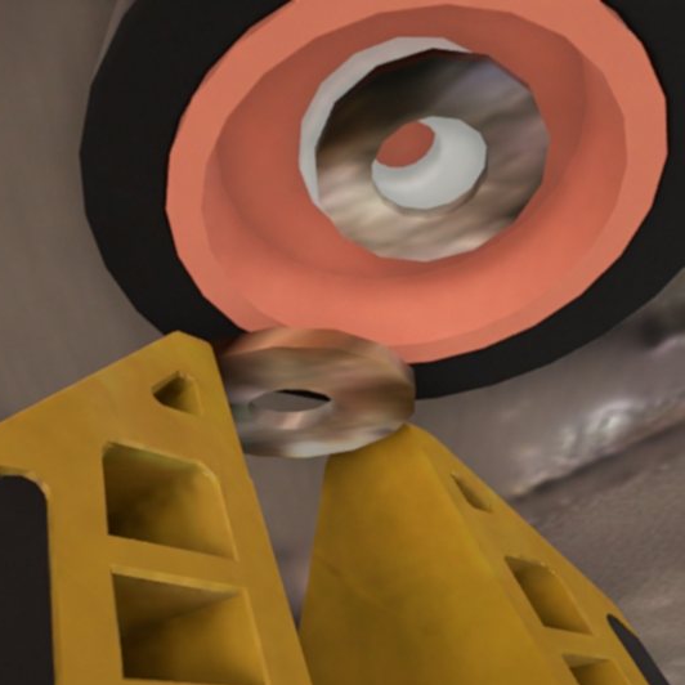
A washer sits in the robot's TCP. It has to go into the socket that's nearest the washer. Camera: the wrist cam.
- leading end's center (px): [291, 392]
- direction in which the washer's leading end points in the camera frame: [-0.02, -0.90, 0.43]
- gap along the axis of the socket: 10 mm
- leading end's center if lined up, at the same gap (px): [418, 267]
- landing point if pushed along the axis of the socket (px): [290, 334]
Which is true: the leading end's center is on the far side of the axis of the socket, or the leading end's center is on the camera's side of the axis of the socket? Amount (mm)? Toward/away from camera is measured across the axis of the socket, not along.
17 mm to the far side
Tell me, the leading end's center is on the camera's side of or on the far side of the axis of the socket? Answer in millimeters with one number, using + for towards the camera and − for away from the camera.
-17
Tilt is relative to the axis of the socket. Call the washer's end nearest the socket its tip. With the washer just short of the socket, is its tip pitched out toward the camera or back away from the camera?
Out toward the camera
